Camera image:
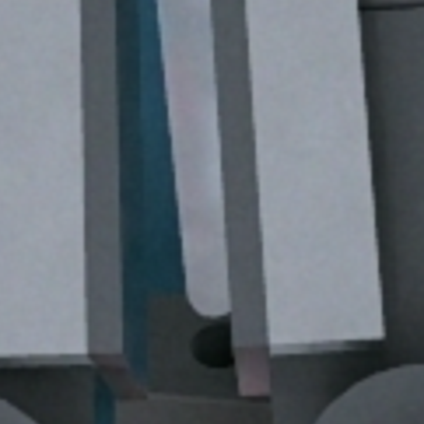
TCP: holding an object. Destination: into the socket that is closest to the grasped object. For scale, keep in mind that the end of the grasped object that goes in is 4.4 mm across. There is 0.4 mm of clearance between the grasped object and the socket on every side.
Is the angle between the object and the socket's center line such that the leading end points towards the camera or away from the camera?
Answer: Away

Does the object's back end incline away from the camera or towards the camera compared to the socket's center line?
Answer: Towards

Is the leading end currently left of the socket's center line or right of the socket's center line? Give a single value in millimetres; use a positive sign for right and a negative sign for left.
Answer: -0.2
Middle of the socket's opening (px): (220,345)
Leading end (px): (213,295)
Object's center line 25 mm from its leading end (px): (203,180)
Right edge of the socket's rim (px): (250,342)
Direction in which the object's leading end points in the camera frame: [0.08, 0.46, 0.88]
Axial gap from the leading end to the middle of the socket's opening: 6.7 mm
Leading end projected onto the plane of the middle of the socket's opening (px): (218,349)
